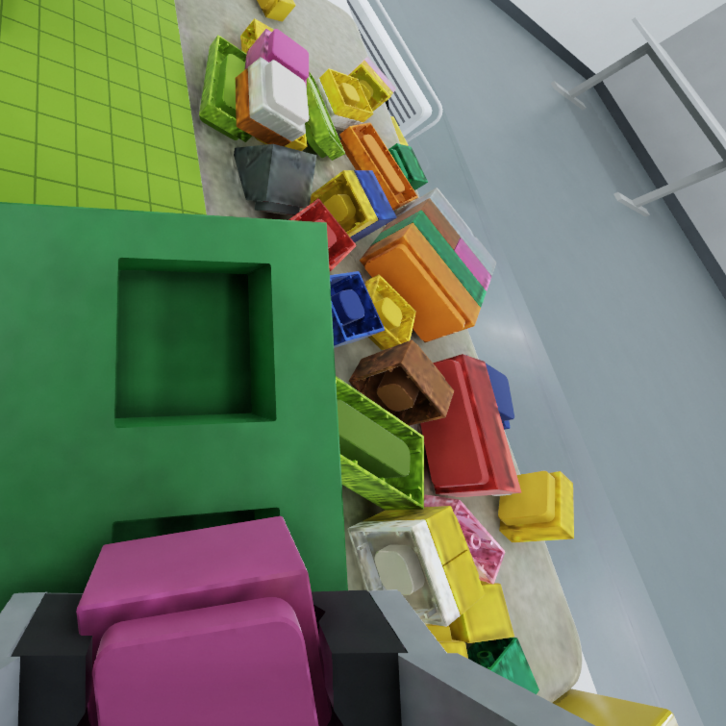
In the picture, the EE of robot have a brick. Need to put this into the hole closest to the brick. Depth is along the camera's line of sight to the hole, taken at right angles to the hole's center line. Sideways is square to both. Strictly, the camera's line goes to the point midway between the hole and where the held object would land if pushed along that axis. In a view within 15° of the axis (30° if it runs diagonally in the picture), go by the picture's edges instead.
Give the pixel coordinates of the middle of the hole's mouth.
(200, 610)
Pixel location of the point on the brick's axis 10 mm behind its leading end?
(208, 669)
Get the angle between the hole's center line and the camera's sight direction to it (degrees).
29
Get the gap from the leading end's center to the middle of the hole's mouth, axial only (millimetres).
6.0
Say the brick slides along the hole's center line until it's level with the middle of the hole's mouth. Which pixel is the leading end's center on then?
(198, 609)
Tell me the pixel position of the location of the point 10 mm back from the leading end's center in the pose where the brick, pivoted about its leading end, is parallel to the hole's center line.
(224, 663)
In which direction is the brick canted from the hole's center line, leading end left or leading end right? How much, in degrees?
14° right
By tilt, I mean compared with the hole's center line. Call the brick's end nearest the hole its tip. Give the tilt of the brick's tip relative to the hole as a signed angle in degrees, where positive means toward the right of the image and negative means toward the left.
+14°
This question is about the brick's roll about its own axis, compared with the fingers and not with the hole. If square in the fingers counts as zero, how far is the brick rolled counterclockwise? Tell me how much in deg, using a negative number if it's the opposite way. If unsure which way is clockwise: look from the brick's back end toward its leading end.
+8
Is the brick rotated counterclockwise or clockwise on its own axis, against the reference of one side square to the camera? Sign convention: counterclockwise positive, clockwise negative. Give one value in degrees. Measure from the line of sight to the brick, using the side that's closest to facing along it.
+7
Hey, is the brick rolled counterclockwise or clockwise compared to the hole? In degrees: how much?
9° counterclockwise
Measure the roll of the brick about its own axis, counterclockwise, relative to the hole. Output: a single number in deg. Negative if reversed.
+9
